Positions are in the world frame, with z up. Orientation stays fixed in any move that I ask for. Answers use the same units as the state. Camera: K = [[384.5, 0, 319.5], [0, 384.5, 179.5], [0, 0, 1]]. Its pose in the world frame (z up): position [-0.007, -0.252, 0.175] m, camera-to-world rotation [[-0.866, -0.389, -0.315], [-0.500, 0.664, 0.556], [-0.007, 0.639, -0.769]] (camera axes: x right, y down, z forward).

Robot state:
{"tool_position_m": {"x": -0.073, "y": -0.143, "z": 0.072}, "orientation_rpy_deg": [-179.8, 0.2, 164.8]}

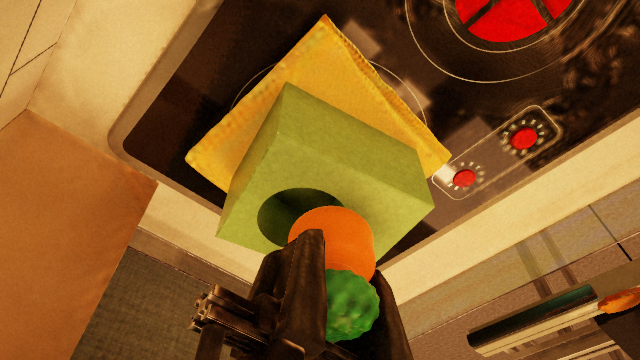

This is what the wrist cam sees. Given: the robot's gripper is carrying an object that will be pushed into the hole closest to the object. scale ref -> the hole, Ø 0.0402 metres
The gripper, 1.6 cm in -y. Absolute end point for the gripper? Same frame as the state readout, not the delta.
{"x": -0.073, "y": -0.159, "z": 0.072}
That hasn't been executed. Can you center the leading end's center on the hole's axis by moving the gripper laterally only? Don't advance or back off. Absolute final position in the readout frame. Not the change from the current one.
{"x": -0.060, "y": -0.141, "z": 0.072}
